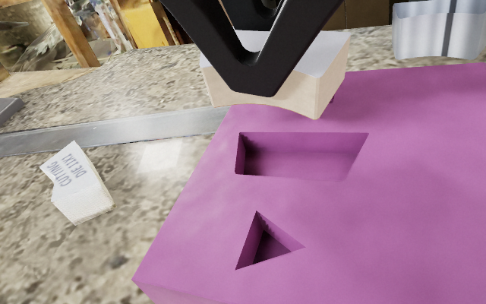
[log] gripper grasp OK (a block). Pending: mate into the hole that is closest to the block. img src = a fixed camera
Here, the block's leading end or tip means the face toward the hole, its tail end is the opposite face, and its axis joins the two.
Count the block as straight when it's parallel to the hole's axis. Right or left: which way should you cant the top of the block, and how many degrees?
Left, 6 degrees
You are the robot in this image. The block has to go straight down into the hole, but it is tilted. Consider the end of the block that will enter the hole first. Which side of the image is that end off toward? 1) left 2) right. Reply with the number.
1
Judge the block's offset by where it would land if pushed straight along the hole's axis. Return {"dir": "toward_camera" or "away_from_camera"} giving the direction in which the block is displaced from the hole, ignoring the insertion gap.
{"dir": "away_from_camera"}
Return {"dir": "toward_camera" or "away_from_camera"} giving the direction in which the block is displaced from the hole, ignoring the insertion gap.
{"dir": "away_from_camera"}
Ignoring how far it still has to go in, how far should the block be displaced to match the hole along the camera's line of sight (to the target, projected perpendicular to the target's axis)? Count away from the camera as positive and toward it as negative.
-9.2 mm
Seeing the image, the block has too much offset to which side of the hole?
The left
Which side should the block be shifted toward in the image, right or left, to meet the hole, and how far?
Right, 2.9 mm
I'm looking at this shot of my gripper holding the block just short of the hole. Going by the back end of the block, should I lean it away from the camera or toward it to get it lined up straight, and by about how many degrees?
Away from the camera, 14°
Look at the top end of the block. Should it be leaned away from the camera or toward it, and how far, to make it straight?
Away from the camera, 14 degrees
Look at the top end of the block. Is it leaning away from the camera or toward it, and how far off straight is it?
Toward the camera, 14 degrees
